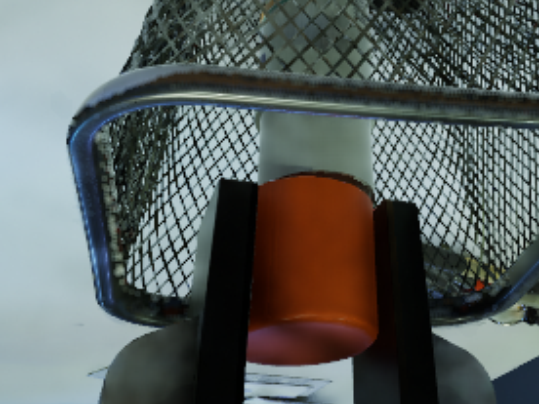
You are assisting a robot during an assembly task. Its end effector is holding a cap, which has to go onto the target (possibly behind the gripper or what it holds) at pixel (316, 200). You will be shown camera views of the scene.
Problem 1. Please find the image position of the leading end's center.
(303, 210)
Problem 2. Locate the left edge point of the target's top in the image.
(255, 202)
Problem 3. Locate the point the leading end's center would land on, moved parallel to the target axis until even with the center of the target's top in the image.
(303, 196)
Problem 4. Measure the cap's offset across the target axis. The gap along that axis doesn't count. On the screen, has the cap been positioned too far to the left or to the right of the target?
It has been positioned too far to the left.
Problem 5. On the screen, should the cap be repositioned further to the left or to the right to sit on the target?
It should be repositioned further to the right.
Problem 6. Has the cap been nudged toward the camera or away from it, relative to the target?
Toward it
